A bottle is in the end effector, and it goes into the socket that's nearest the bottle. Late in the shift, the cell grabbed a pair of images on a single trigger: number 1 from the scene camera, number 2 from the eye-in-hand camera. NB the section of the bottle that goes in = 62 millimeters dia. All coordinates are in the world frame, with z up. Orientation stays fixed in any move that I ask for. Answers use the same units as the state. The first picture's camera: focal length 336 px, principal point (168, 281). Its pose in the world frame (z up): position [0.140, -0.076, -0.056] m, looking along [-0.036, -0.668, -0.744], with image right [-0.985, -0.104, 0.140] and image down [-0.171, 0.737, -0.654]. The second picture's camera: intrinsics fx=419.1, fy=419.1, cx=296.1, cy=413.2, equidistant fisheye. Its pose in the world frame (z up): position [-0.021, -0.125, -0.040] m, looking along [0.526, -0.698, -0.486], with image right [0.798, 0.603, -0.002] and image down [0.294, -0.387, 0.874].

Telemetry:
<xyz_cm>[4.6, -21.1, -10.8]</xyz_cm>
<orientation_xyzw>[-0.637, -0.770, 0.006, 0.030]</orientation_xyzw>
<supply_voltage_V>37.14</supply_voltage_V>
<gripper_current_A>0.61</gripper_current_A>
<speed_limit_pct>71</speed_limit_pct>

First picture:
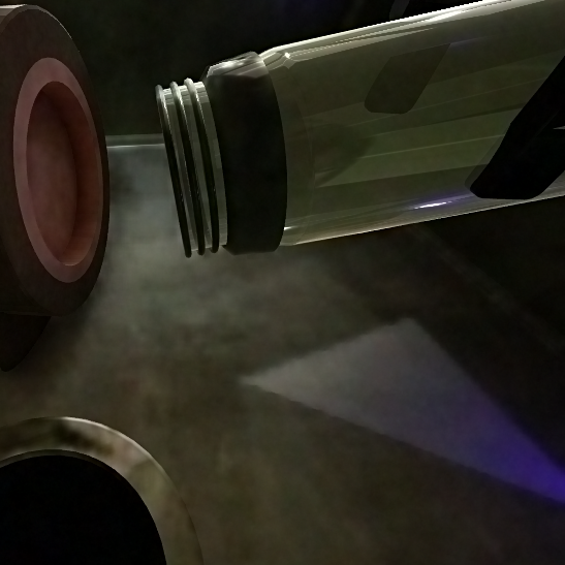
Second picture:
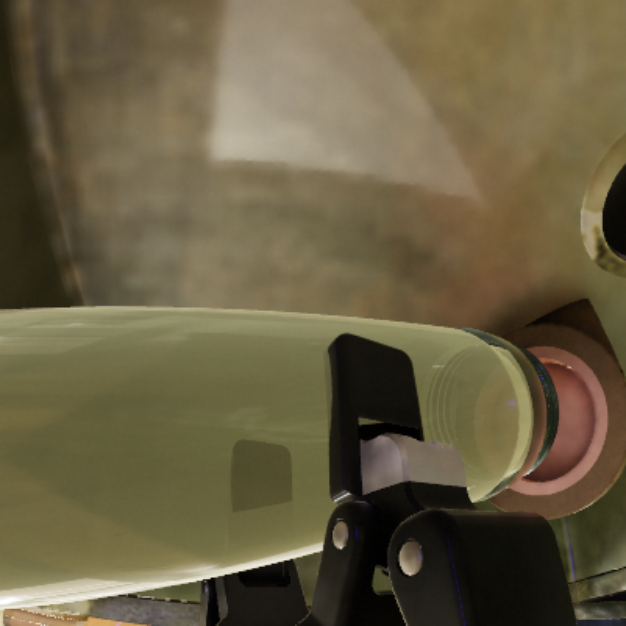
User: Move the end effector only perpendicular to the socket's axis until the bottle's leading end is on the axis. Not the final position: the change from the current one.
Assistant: [0.0, 0.6, 0.2]
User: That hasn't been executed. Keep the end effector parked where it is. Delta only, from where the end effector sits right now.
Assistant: [0.0, 0.0, 0.0]
